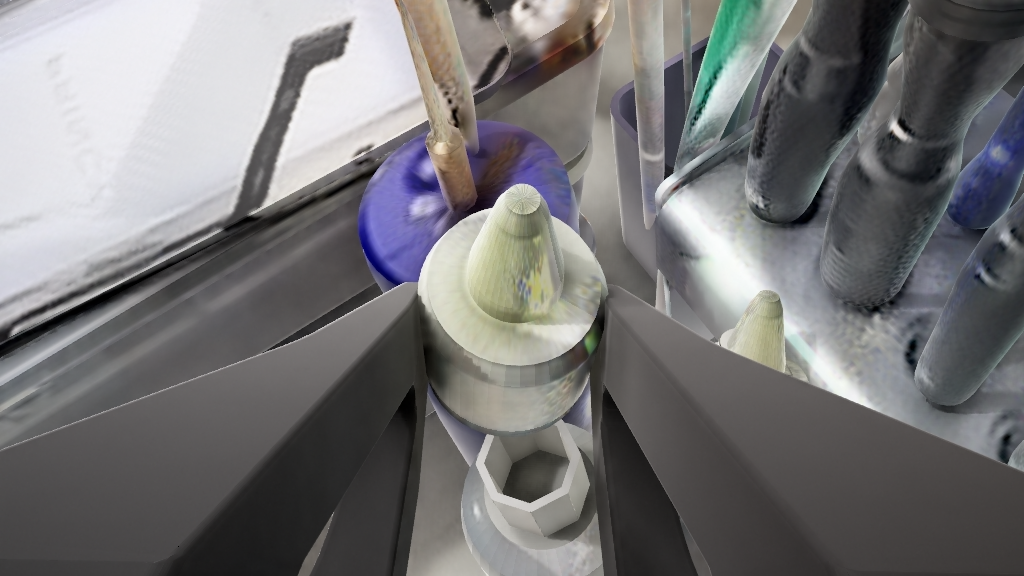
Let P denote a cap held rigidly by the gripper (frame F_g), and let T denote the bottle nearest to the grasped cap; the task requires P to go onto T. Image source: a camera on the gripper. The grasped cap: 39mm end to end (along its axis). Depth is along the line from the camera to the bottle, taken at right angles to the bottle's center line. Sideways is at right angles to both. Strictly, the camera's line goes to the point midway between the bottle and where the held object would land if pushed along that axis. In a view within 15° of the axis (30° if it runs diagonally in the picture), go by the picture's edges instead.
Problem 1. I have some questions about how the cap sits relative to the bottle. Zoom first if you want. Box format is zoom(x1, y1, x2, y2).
zoom(210, 6, 780, 576)
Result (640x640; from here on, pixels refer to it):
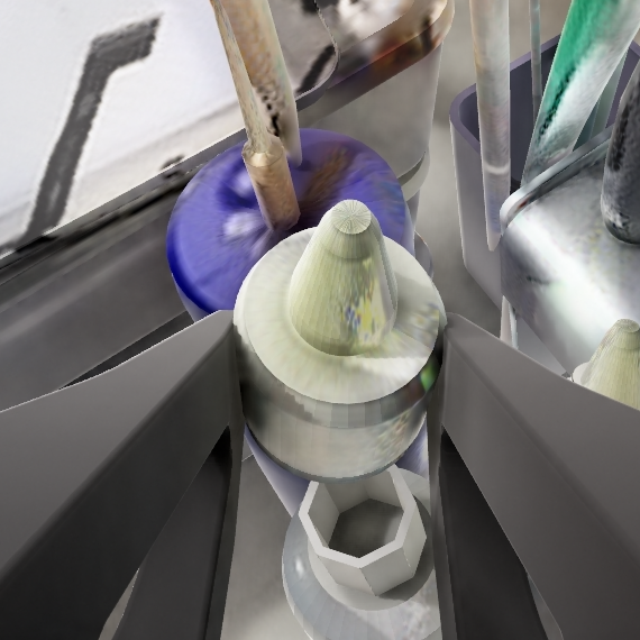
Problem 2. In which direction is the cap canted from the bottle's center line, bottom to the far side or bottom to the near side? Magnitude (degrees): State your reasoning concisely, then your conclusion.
Bottom at [332, 395]
30 mm back along its center line: [339, 266]
If it were straight, that would be at [278, 265]
The difference has a component of 22.8 px to the near side
At about 8.88 px/mm, that's 22.8 / 8.88 = 2.6 mm
Its top leans asin(2.6 / 30) = 5° that way, so its bottom points to the far side
Answer: 5 degrees to the far side
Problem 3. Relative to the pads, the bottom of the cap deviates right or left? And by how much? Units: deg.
1 degree left
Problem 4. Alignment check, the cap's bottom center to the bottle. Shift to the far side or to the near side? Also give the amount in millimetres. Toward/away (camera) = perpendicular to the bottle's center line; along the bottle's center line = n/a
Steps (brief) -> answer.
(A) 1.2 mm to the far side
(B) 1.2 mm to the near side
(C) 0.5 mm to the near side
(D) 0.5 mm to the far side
Bottom at [332, 395], bottle at [356, 509]
Gap along the axis ≈ 36.9 mm
Pushed straight on, it lands at [372, 493]
Its miss has a component of 7.6 px to the far side
Scale that way ≈ 6.24 px/mm
Offset = 7.6 / 6.24 = 1.2 mm
Answer: B
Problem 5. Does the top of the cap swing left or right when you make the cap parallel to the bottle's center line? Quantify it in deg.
10 degrees left
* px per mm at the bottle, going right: 6.5
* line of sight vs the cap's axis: 24 degrees
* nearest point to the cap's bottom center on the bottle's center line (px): [311, 414]
